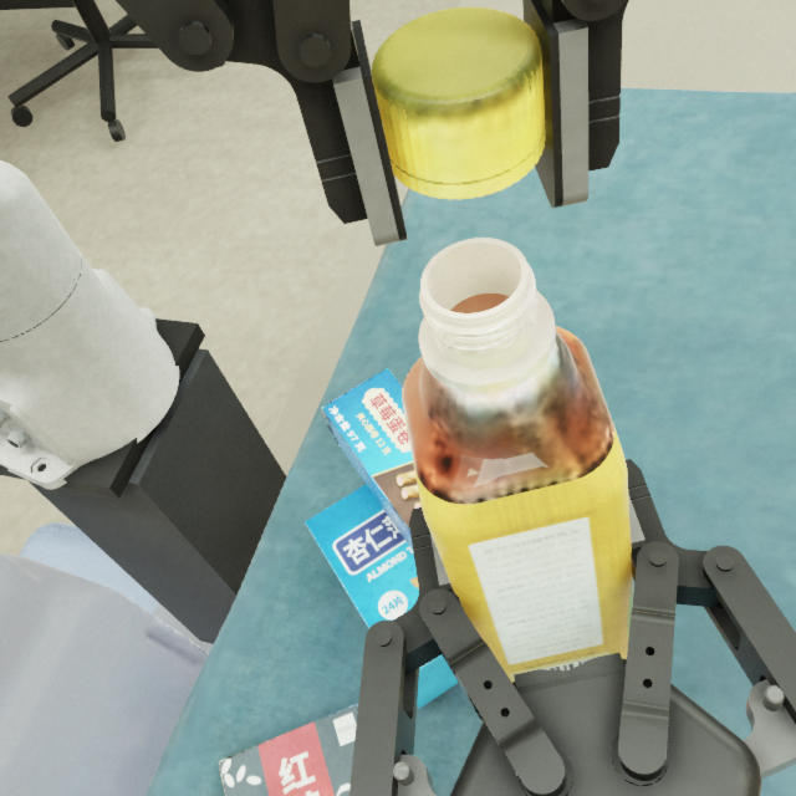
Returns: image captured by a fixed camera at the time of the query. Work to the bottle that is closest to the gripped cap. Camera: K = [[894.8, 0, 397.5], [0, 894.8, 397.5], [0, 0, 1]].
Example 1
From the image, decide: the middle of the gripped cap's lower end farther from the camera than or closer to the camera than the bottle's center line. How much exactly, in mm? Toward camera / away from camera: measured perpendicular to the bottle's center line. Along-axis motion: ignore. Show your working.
Leading end at [465, 147], bottle at [473, 276]
Gap along the axis ≈ 35.2 mm
Pushed straight on, it lands at [489, 271]
Its miss has a component of 1.8 px farther from the camera
Scale that way ≈ 3.19 px/mm
Offset = 1.8 / 3.19 = 0.6 mm
Answer: 0.6 mm farther
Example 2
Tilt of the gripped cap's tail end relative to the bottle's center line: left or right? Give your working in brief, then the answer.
Leading end at [465, 147]
20 mm back along its center line: [454, 57]
If it were straight, that would be at [448, 58]
The difference has a component of 6.7 px right
At about 5.66 px/mm, that's 6.7 / 5.66 = 1.2 mm
Its tail end leans asin(1.2 / 20) = 3° that way, so its leading end points left
Answer: Right
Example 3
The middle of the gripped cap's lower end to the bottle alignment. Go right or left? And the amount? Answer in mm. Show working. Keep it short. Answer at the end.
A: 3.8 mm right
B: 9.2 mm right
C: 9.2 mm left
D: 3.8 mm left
Leading end at [465, 147], bottle at [473, 276]
Gap along the axis ≈ 35.2 mm
Pushed straight on, it lands at [489, 271]
Its miss has a component of 16.8 px right
Scale that way ≈ 4.43 px/mm
Offset = 16.8 / 4.43 = 3.8 mm
Answer: D
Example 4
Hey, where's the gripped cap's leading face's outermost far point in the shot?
[455, 101]
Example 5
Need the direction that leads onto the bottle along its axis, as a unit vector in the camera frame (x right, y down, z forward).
[0.22, 0.58, 0.79]
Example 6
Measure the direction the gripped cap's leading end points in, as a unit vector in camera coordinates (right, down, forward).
[0.16, 0.58, 0.80]
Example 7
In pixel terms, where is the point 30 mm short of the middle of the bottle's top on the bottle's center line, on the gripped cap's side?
[451, 174]
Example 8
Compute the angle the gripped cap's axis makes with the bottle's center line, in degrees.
3
